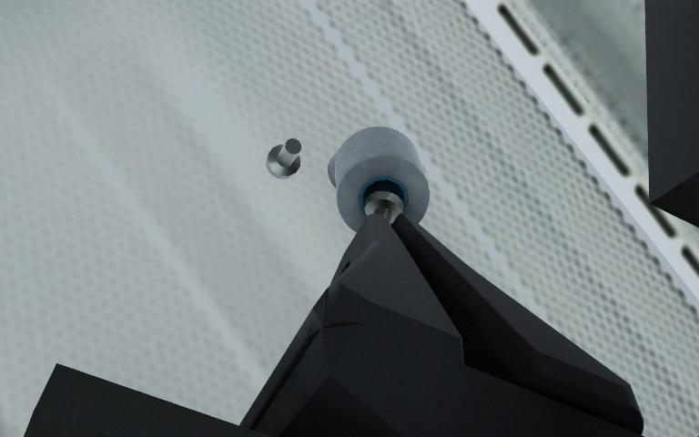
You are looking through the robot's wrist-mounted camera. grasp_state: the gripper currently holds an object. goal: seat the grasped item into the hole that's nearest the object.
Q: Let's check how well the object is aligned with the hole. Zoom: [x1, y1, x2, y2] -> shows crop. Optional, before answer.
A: [330, 140, 430, 240]
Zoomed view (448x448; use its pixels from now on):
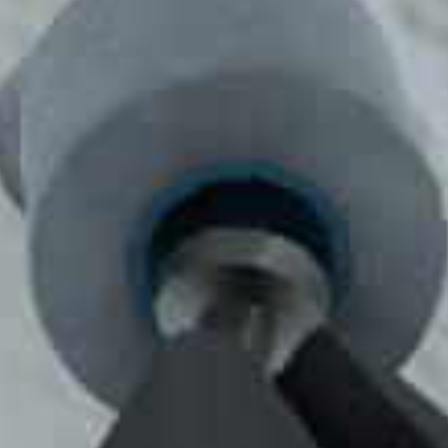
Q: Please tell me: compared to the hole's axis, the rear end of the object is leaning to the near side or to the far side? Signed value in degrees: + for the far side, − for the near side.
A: 22
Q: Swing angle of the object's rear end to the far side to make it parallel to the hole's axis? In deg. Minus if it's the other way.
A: -22
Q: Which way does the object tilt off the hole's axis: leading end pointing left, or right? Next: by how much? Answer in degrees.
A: 16° right
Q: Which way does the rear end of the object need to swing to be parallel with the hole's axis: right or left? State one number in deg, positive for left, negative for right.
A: -16
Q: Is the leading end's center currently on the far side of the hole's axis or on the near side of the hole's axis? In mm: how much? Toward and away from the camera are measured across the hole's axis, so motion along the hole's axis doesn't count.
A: 0.2 mm to the far side
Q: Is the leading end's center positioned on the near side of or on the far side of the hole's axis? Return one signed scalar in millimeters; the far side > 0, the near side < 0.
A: 0.2
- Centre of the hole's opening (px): (239, 263)
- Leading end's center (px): (245, 284)
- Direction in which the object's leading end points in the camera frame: [0.16, -0.76, 0.63]
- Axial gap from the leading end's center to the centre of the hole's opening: 2.3 mm
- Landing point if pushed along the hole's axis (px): (242, 267)
